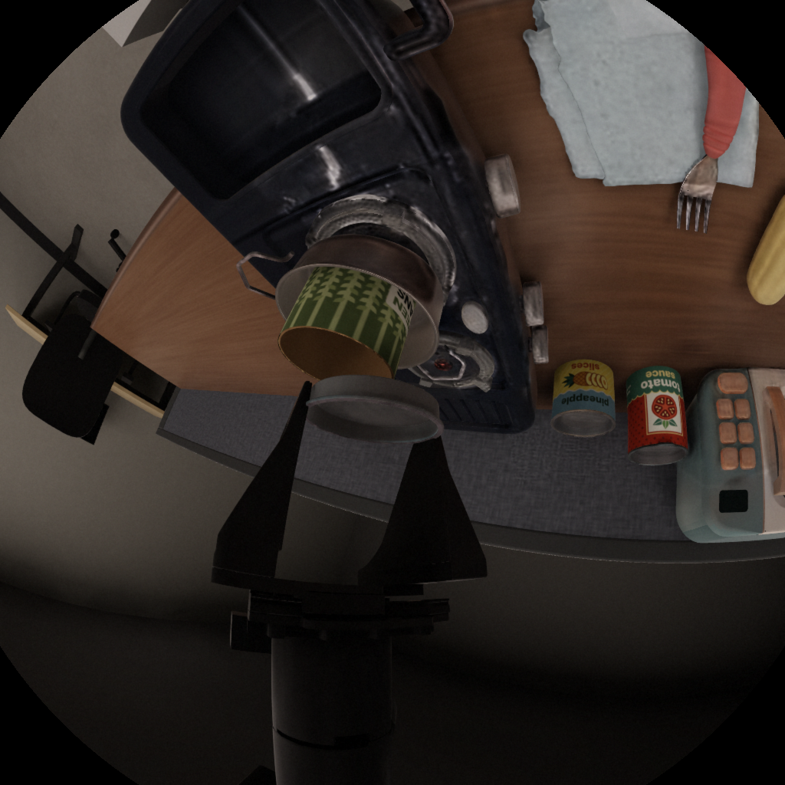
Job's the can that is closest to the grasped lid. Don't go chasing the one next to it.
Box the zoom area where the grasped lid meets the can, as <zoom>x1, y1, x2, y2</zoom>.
<zoom>250, 180, 630, 560</zoom>
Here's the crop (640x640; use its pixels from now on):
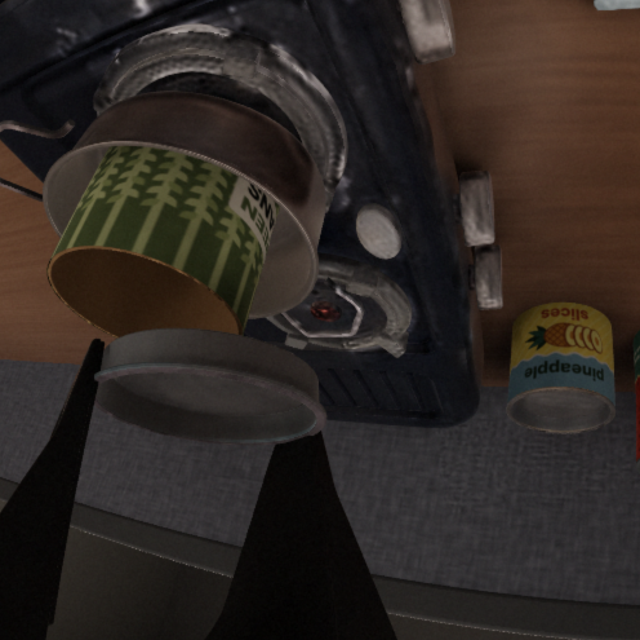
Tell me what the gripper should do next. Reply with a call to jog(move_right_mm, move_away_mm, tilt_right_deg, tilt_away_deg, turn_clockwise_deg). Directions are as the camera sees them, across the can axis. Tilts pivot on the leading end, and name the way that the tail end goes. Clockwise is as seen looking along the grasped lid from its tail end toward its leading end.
jog(-24.5, 12.6, -9, 2, 0)
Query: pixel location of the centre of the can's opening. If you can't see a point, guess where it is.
[142, 309]
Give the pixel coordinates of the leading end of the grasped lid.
[209, 375]
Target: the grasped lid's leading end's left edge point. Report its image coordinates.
[102, 355]
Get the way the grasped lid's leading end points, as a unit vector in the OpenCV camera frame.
[0.11, -0.92, 0.38]
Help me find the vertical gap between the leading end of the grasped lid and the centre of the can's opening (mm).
17.5 mm
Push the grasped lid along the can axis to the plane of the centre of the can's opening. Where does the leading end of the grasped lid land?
[227, 320]
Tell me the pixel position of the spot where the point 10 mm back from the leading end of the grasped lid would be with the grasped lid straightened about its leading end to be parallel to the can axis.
[198, 409]
